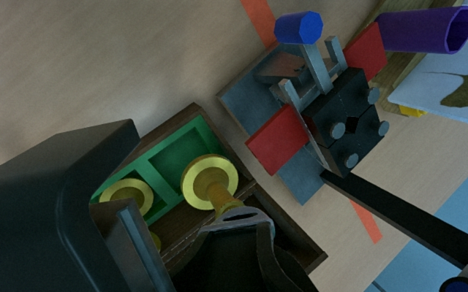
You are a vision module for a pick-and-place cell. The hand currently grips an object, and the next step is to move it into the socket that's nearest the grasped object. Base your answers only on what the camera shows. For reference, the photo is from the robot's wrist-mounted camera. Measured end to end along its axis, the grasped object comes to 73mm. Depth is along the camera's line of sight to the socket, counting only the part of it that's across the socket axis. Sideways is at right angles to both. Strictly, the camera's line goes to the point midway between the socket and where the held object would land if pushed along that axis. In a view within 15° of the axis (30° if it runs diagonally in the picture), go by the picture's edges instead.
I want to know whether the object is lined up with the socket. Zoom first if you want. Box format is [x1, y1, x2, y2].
[110, 100, 280, 270]
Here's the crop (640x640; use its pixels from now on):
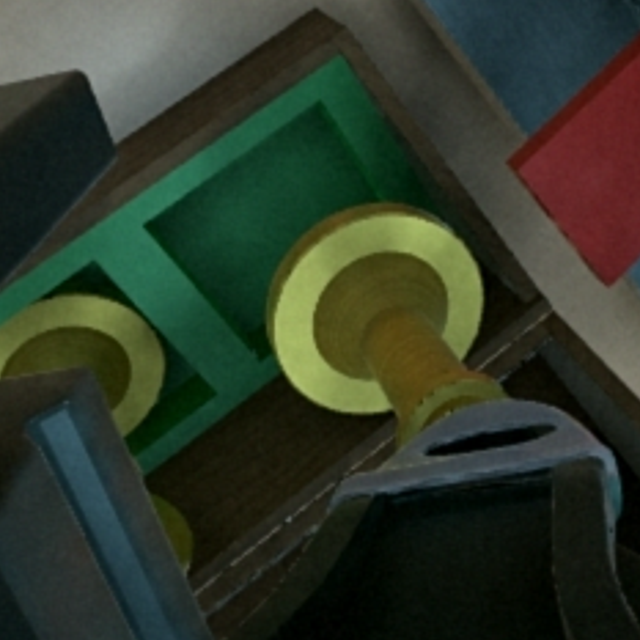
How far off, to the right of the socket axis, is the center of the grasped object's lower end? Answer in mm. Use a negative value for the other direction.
5.0
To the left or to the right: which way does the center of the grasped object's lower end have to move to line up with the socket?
left
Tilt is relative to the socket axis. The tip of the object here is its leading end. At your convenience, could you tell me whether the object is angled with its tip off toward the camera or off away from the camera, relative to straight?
Away
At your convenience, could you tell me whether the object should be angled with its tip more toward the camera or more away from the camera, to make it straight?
Toward
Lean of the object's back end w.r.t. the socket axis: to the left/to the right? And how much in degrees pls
3° left
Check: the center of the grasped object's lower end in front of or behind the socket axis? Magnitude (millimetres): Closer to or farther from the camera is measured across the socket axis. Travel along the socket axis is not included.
3.3 mm behind
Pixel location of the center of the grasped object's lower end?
(373, 303)
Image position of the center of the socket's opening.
(289, 235)
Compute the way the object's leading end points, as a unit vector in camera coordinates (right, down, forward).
[-0.36, -0.30, 0.88]
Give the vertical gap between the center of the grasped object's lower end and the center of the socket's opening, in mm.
33.4
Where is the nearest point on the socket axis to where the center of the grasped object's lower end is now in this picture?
(342, 308)
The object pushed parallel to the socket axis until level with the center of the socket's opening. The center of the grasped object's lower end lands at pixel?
(316, 231)
